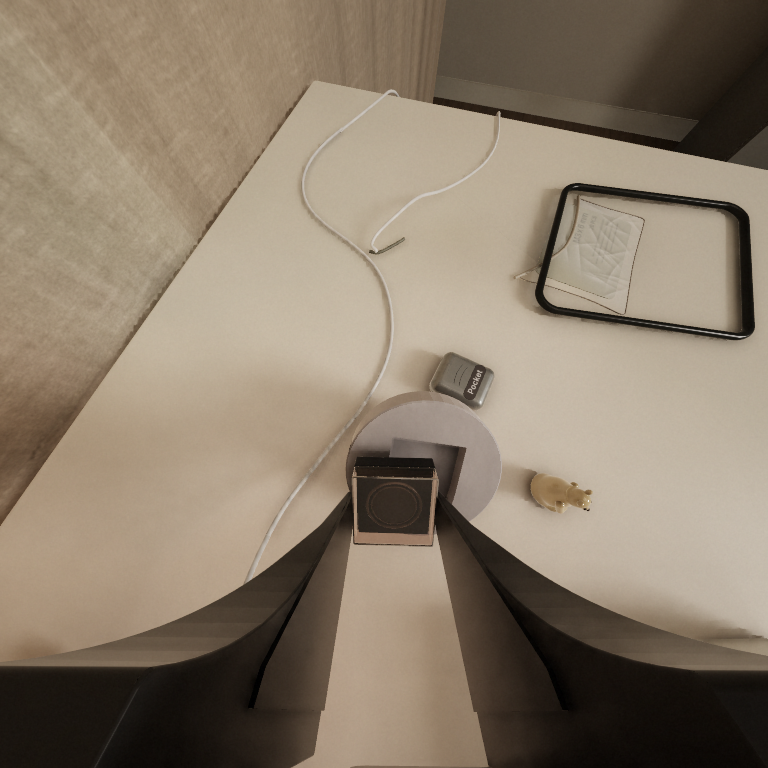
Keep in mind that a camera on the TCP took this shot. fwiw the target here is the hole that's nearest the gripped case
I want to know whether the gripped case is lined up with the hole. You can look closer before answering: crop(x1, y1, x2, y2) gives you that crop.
crop(300, 380, 530, 610)
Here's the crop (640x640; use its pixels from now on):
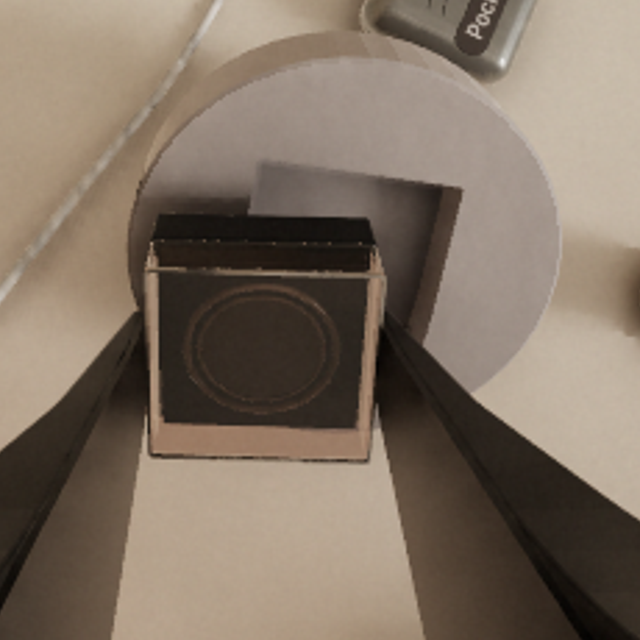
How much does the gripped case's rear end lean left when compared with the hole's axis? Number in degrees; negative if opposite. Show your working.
Leading end at (260, 303)
10 mm back along its center line: (261, 339)
If it were straight, that would be at (261, 338)
The difference has a component of 0.1 px left
At about 5.28 px/mm, that's 0.1 / 5.28 = 0.0 mm
Its rear end leans asin(0.0 / 10) = 0° that way
So: 0
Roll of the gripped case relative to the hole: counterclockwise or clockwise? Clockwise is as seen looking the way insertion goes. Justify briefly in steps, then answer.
Across its leading end, its midline runs from (158, 300) to (362, 305)
Matched to the hole, that would run from (158, 288) to (361, 317)
So it's rolled about 8° counterclockwise
So: counterclockwise
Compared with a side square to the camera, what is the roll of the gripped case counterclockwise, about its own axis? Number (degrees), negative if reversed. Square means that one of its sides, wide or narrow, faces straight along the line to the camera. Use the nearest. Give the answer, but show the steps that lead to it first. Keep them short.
Across its leading end, its midline runs from (158, 300) to (362, 305)
Square to the camera, that would run from (158, 304) to (363, 301)
So it's rolled about 3° clockwise
So: -3
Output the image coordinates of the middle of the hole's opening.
(342, 262)
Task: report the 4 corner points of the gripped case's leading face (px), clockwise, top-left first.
(156, 210), (369, 215), (356, 388), (159, 383)
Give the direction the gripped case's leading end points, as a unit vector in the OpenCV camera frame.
[0.02, -0.28, 0.96]
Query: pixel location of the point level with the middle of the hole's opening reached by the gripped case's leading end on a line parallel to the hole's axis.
(259, 274)
